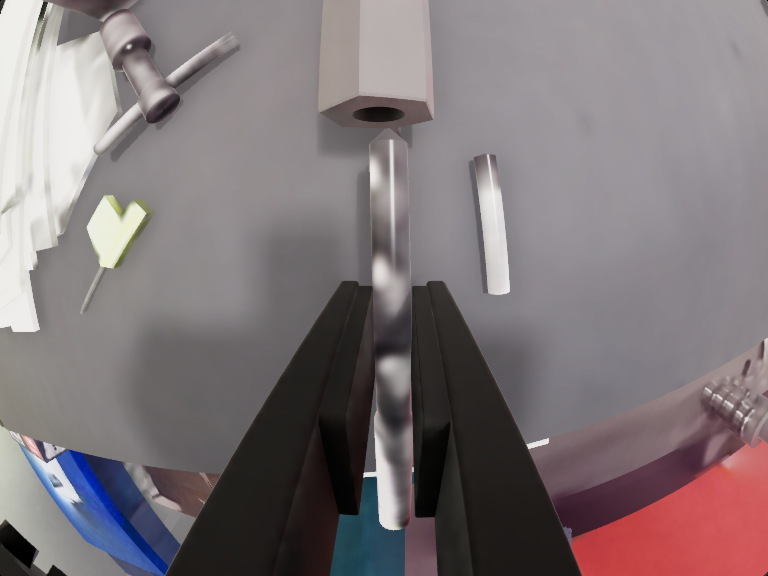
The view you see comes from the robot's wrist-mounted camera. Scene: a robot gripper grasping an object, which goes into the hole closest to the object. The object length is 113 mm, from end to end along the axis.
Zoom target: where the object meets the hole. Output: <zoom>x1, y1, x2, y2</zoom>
<zoom>290, 60, 480, 250</zoom>
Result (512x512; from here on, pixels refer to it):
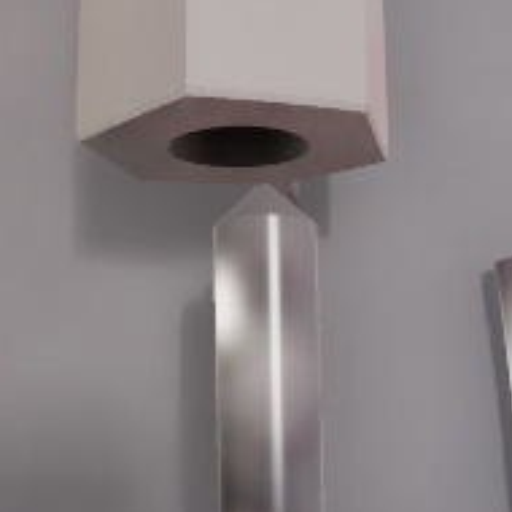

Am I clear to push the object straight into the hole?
Not yet. Shift the object 2.0 mm left and 1.6 mm farther from the camera. Then slide it straight in.
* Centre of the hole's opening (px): (238, 147)
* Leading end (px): (263, 185)
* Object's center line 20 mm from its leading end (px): (270, 434)
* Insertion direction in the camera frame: [-0.01, -0.98, -0.21]
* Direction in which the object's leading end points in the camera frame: [-0.02, -0.98, -0.21]
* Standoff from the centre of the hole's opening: 3.7 mm
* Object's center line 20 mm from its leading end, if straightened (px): (265, 434)
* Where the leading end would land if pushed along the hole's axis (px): (263, 141)
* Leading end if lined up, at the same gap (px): (239, 190)
